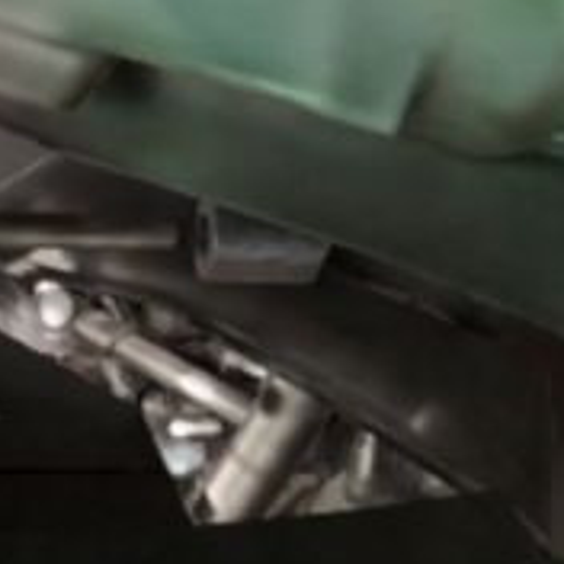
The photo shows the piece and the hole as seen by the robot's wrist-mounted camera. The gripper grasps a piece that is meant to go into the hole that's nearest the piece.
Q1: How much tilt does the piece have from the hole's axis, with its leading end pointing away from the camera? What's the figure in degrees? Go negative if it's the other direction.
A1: 26
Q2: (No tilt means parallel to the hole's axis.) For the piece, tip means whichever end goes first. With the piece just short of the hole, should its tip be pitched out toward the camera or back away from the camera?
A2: Out toward the camera
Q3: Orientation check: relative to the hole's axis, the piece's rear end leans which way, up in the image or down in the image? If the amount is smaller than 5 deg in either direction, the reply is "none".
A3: none
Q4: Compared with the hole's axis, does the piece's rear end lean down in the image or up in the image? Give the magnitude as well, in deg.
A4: Down, 1 deg
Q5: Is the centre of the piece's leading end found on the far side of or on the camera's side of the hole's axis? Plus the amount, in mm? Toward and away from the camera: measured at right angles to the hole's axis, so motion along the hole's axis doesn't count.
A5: Can't tell exactly from this view: somewhere between 6.0 mm to the camera's side and 5.0 mm to the far side. I'd look again from closer, or from another side.
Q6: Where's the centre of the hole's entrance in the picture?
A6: (204, 236)
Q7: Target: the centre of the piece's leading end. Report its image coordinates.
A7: (182, 233)
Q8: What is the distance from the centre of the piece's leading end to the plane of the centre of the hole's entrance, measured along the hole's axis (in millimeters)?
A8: 4.0 mm
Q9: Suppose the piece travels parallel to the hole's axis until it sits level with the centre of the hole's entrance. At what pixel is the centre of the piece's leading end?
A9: (203, 233)
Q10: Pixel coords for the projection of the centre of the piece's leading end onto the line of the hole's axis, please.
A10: (182, 235)
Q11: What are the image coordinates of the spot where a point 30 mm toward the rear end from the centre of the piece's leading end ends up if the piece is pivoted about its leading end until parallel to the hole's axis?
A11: (13, 226)
